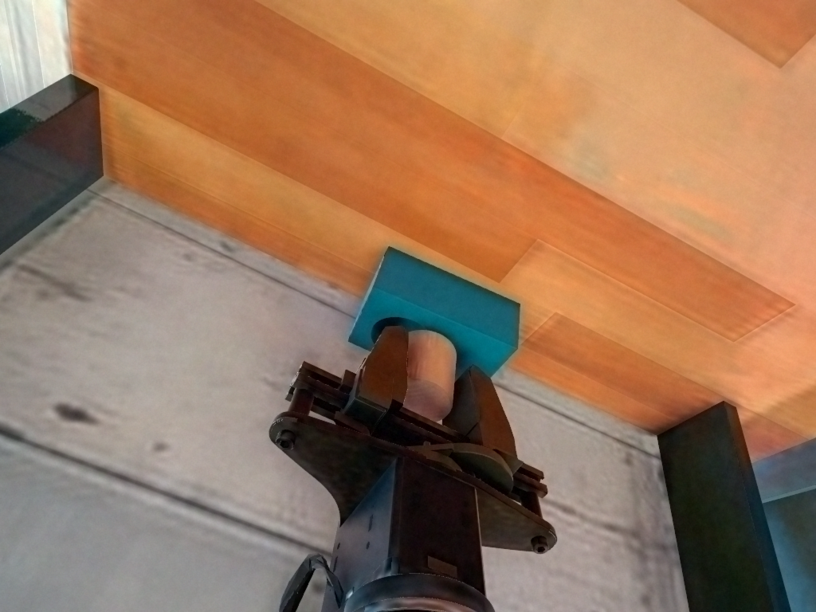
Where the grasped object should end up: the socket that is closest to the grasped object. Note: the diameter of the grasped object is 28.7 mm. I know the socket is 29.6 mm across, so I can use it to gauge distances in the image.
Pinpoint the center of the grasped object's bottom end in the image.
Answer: [424, 352]
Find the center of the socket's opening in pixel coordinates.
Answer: [401, 339]
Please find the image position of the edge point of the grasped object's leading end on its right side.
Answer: [455, 359]
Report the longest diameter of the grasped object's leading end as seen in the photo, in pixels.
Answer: 63
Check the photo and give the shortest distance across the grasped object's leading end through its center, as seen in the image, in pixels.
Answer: 45
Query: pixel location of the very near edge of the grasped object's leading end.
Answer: [431, 330]
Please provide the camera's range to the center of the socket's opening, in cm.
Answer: 21.9 cm
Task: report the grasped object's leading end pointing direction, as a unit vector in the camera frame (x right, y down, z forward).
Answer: [0.14, -0.62, 0.77]
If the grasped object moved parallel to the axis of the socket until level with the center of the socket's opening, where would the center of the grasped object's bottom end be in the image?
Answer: [426, 345]
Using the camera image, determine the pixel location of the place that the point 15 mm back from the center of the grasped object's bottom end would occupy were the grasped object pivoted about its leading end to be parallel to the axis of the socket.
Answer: [418, 379]
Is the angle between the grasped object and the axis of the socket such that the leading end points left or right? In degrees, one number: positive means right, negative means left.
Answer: -2.8
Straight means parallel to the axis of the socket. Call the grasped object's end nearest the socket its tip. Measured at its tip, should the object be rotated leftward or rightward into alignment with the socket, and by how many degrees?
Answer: Rightward, 2.8°
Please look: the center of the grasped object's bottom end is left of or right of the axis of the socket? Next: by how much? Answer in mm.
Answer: 12 mm right
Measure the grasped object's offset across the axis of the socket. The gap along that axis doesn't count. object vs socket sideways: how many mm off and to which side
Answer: 12 mm, right
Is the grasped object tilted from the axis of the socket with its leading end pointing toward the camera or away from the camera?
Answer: away
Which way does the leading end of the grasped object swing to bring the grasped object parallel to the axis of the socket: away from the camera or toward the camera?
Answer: toward
